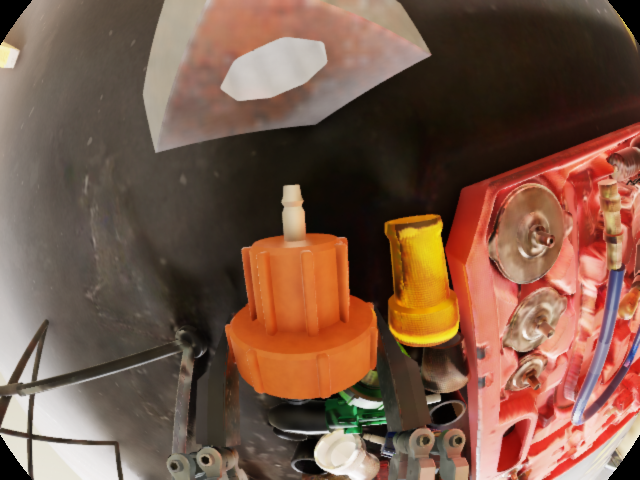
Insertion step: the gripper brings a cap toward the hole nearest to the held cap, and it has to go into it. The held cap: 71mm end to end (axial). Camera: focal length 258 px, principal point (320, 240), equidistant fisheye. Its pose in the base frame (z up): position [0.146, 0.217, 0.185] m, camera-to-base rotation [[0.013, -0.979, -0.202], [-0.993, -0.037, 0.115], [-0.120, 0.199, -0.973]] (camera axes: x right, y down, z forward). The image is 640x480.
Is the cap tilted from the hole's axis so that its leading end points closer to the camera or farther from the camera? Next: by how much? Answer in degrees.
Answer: closer, 0.9°
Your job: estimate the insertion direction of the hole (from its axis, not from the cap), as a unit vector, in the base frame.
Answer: [0.93, 0.37, 0.00]
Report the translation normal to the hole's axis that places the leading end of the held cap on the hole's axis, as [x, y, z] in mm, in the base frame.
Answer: [3.8, -9.8, 4.1]
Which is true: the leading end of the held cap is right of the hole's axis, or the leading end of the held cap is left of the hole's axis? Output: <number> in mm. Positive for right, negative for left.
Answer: -9.7
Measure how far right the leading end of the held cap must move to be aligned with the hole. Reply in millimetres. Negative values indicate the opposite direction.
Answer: +9.7
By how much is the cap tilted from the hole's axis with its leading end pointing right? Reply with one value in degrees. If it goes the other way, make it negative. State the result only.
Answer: +17.0
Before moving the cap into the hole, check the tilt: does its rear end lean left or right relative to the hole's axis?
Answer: left
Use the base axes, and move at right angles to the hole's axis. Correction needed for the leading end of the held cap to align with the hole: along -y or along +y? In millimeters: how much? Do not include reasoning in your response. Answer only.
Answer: -y, 9.8 mm
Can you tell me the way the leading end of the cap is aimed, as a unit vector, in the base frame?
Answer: [1.00, 0.08, -0.03]
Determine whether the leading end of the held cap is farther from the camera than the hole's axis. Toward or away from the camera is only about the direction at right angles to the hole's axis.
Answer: yes
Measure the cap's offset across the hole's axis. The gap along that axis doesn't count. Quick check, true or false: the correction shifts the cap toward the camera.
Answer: True
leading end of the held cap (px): (291, 185)
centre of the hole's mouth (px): (275, 72)
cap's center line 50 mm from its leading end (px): (301, 310)
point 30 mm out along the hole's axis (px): (302, 139)
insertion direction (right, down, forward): [-0.35, -0.93, -0.15]
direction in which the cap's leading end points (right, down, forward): [-0.06, -0.99, -0.16]
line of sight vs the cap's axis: 86.7°
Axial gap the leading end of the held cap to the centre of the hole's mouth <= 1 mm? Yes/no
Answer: no
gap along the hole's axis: 43.5 mm
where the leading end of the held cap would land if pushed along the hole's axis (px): (254, 87)
